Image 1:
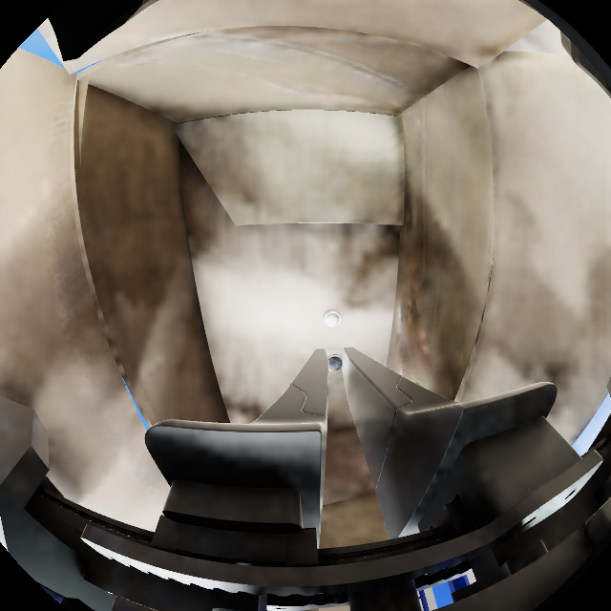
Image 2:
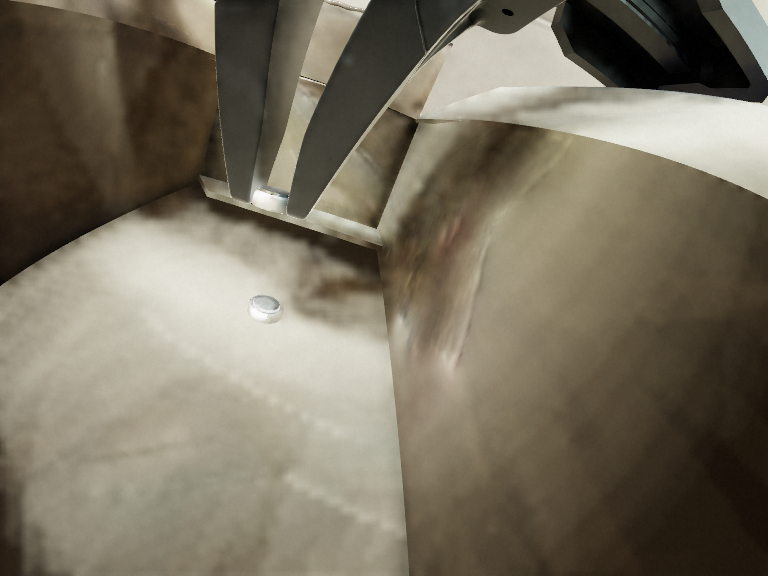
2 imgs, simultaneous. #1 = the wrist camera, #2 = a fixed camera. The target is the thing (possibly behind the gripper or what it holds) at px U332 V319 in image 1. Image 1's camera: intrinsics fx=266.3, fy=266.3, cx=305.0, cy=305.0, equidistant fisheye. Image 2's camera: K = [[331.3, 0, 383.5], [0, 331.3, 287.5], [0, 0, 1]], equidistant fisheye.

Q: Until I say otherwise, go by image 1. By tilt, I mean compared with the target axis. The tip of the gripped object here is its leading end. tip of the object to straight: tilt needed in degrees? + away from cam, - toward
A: -4.8°
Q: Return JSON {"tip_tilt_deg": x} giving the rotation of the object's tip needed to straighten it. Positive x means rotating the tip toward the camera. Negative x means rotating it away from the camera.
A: {"tip_tilt_deg": 4.8}
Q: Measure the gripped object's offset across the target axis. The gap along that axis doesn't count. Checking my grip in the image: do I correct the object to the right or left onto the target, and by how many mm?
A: Right, 4.1 mm
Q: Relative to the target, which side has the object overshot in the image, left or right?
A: Left
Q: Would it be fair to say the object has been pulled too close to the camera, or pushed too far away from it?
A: pushed
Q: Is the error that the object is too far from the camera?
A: Yes
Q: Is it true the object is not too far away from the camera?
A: No
